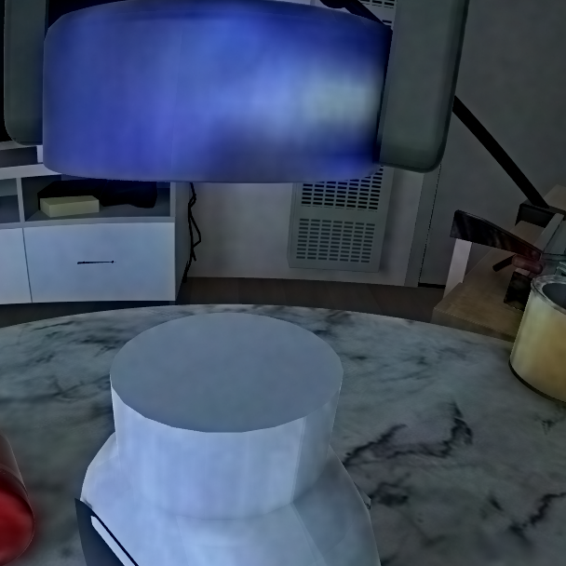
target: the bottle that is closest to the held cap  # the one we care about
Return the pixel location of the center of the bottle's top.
(225, 360)

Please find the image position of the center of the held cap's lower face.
(213, 152)

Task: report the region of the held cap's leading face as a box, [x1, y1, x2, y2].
[43, 133, 380, 184]

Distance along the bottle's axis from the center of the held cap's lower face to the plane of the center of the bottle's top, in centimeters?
3.33 cm

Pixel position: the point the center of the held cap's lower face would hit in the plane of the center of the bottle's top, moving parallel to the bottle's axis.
(208, 391)

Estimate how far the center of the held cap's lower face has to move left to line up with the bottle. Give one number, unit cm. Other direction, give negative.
-0.25

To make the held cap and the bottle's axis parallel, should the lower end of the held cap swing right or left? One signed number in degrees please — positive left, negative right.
-0.4

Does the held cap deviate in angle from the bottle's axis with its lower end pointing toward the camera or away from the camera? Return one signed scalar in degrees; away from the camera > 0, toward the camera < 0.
-0.5

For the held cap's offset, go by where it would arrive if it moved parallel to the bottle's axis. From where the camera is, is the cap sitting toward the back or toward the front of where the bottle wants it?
front

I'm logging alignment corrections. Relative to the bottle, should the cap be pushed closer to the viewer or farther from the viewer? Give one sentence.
It should be pushed farther from the viewer.
